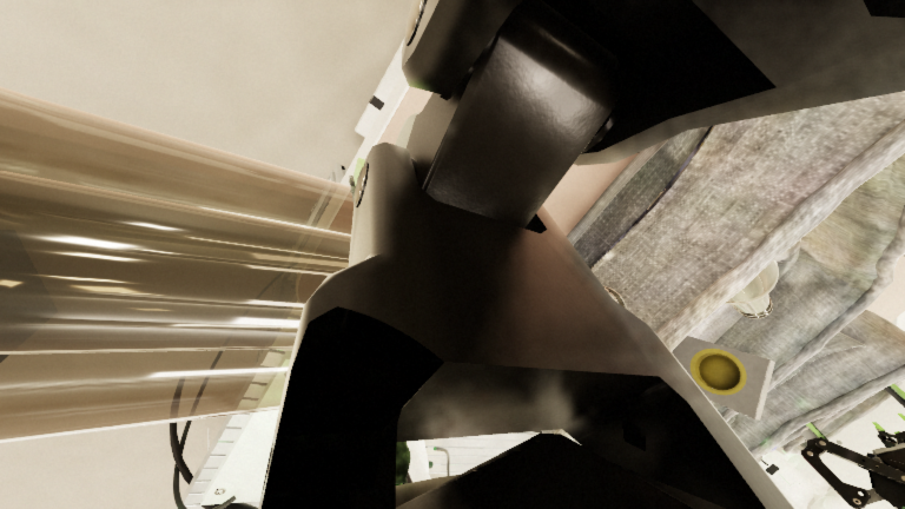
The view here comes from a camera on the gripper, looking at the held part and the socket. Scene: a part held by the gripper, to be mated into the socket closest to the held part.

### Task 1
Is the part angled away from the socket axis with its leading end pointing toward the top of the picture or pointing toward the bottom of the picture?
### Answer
up
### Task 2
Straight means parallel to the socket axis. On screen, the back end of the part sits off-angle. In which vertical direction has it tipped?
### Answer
Down
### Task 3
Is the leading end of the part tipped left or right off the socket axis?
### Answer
right
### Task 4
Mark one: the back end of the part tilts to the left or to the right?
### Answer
left
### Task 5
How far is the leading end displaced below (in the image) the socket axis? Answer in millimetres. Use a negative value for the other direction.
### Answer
-5.7
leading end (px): (602, 312)
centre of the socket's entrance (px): (716, 371)
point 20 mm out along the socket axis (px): (708, 368)
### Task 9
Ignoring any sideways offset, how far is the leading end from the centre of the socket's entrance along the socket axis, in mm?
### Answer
Hard to tell when looking along the axis: about 169 to 204 mm. A look from the side would help.
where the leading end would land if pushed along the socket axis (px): (720, 362)
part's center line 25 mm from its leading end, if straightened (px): (573, 300)
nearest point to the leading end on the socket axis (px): (596, 326)
